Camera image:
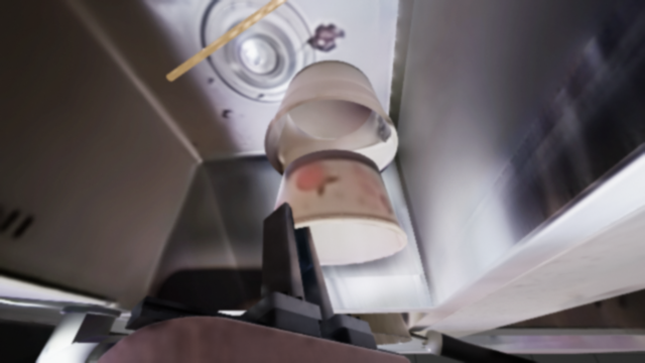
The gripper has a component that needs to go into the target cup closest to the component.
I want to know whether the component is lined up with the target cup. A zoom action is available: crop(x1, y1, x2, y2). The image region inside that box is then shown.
crop(210, 50, 480, 320)
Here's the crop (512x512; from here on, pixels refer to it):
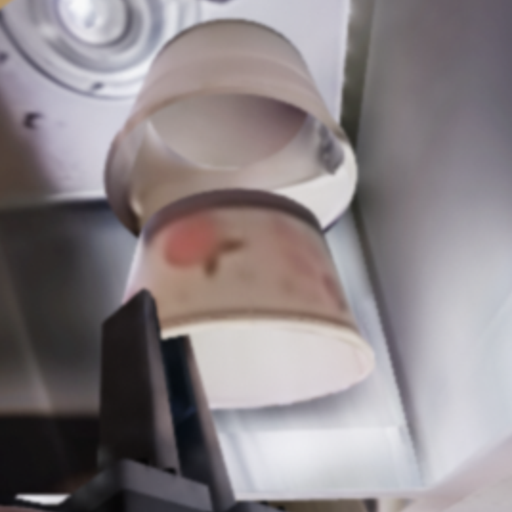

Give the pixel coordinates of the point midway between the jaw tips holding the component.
[143, 319]

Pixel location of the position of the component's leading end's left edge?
[140, 250]

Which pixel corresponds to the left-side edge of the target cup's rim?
[112, 197]

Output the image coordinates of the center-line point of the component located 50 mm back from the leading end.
[235, 341]

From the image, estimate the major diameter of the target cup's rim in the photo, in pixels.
239 px

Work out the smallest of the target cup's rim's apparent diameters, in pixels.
168 px

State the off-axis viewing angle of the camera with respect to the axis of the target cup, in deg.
47°

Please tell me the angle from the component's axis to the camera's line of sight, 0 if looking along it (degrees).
58°

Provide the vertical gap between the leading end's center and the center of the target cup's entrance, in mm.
27.8 mm

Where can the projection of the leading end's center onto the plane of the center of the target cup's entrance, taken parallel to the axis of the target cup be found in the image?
[230, 205]

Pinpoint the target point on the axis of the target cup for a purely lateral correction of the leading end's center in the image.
[229, 236]

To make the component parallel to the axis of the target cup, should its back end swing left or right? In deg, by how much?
Left, 1°

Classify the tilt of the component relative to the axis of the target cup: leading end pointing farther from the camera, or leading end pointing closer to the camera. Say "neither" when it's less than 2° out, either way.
Closer

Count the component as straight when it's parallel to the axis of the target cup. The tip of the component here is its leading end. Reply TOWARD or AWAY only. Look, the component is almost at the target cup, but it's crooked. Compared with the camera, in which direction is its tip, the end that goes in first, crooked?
TOWARD

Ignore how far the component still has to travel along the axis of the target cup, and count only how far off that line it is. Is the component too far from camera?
Yes

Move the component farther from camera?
No
